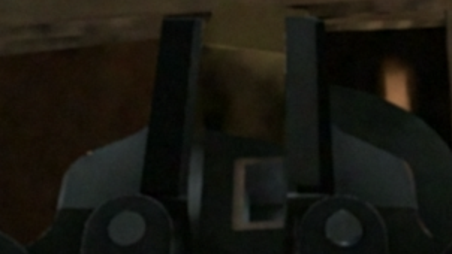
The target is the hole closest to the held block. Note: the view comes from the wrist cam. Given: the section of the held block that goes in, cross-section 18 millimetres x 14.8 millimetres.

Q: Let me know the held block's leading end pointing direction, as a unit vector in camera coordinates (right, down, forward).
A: [-0.06, 0.83, 0.55]
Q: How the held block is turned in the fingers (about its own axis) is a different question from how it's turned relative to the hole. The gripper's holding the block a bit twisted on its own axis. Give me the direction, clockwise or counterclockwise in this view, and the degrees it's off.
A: Clockwise, 15°
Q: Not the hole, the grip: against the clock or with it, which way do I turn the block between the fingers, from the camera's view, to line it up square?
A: against
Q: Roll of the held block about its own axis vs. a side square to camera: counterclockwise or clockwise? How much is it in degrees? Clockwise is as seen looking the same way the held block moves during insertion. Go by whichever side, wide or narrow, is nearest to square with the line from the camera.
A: 14° clockwise
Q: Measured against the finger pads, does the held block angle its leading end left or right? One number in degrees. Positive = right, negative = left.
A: -2
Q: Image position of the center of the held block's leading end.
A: (254, 112)
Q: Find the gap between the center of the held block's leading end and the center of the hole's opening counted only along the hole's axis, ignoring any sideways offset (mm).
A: 20.6
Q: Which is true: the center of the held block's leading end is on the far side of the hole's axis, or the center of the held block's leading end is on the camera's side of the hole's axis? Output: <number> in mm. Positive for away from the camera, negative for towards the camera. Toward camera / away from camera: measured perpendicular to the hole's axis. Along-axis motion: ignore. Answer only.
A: 0.4
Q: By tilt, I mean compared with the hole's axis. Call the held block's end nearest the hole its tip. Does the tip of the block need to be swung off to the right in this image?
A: Yes.
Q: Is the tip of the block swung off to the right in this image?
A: No.
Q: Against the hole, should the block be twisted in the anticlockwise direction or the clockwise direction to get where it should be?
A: anticlockwise
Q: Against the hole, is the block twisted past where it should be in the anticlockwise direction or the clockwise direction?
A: clockwise
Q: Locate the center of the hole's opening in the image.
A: (291, 189)
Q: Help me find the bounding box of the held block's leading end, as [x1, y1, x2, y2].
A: [196, 80, 308, 148]
